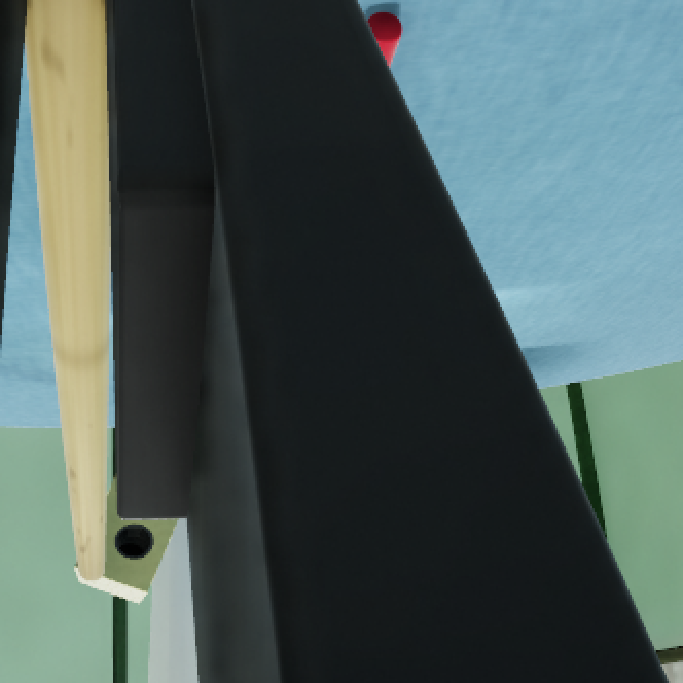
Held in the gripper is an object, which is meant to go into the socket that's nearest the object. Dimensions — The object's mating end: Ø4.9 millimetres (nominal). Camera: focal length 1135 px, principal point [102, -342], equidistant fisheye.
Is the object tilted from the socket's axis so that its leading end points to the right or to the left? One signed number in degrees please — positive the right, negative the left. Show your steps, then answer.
Leading end at [91, 571]
50 mm back along its center line: [85, 440]
If it were straight, that would be at [87, 545]
The difference has a component of 2.8 px to the left
At about 8.76 px/mm, that's 2.8 / 8.76 = 0.3 mm
Its tail end leans asin(0.3 / 50) = 0° that way
Answer: 0

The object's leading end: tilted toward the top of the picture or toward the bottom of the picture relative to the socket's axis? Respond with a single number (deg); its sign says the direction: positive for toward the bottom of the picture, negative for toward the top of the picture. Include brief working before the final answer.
Leading end at [91, 571]
50 mm back along its center line: [85, 440]
If it were straight, that would be at [87, 545]
The difference has a component of 106.2 px toward the top of the picture
At about 7.92 px/mm, that's 106.2 / 7.92 = 13.4 mm
Its tail end leans asin(13.4 / 50) = 16° that way, so its leading end points toward the bottom of the picture
Answer: +16

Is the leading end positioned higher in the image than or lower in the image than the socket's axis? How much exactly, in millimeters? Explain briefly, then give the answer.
Leading end at [91, 571], socket at [134, 541]
Gap along the axis ≈ 32.1 mm
Pushed straight in, it lands at [93, 581]
Its miss has a component of 40.3 px toward the bottom of the picture
Scale that way ≈ 5.09 px/mm
Offset = 40.3 / 5.09 = 7.9 mm
Answer: 7.9 mm lower
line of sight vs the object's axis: 19°
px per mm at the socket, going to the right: 5.6
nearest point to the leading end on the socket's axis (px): [139, 524]
